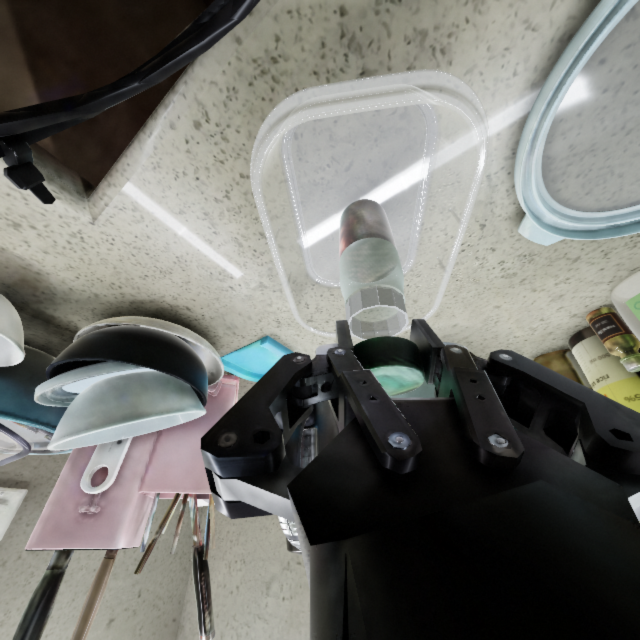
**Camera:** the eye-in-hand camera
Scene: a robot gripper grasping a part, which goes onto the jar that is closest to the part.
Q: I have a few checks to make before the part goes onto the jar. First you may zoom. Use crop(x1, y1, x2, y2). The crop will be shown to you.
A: crop(320, 260, 470, 410)
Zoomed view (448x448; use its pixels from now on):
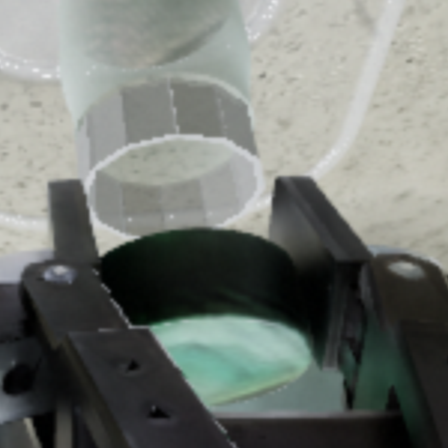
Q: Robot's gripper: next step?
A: Move the part 0.0085 m toward the viewer. Then slide it straight on.
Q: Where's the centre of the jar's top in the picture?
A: (171, 192)
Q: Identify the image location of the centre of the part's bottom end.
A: (185, 284)
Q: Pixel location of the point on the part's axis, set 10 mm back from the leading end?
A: (192, 331)
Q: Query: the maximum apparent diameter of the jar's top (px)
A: 185 px
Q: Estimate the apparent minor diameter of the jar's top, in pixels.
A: 105 px
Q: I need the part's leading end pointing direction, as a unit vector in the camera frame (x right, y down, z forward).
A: [0.01, -0.80, 0.60]
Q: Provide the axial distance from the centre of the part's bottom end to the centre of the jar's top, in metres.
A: 0.0162 m
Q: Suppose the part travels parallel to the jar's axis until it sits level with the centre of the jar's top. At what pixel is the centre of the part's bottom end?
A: (175, 216)
